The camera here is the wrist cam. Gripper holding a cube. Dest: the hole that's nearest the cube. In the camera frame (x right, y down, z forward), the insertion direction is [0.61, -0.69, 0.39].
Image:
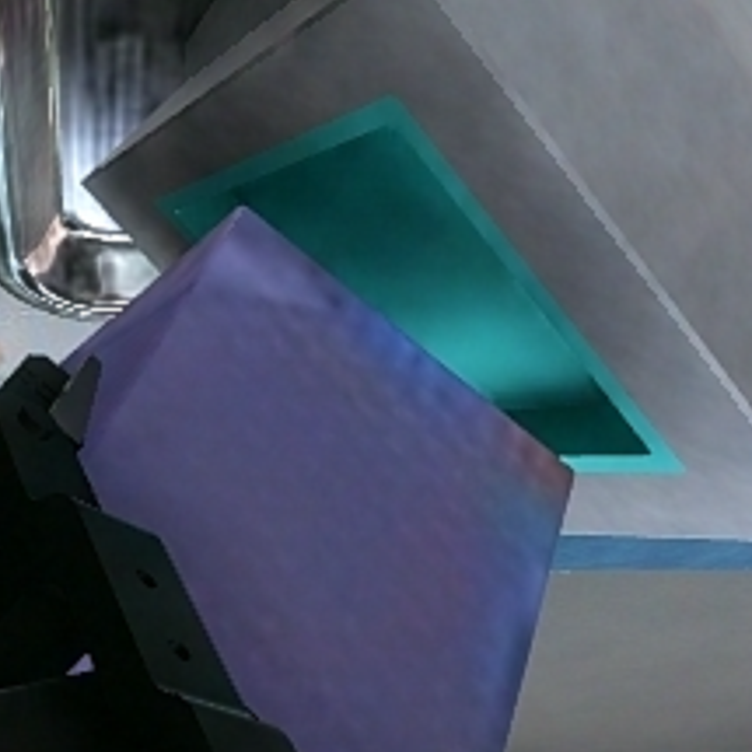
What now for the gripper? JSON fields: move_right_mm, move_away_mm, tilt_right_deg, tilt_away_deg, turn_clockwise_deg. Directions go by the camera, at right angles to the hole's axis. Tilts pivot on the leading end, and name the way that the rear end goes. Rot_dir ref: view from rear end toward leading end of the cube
{"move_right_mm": 3.1, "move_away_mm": -4.5, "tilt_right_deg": -11, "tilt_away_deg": 14, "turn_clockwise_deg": 9}

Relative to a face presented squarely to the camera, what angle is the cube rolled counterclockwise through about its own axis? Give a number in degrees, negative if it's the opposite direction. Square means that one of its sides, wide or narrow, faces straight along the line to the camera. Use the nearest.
-19

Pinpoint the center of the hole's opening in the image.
(388, 320)

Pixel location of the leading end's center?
(285, 417)

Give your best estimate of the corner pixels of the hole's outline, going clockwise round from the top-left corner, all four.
(175, 213), (379, 104), (654, 455), (395, 466)

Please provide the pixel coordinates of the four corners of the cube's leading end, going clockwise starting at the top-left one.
(225, 185), (579, 470), (328, 583), (45, 374)

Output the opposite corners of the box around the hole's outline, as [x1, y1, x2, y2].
[175, 104, 654, 466]

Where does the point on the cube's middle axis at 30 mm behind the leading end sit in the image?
(221, 552)

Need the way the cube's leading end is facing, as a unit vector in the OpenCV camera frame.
[0.38, -0.69, 0.61]

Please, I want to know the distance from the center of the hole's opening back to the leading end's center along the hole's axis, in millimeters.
25.7 mm

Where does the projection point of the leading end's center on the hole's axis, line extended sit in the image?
(306, 421)

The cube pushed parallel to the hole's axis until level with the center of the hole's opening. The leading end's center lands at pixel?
(367, 319)

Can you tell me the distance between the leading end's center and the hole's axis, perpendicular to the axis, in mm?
5.4 mm
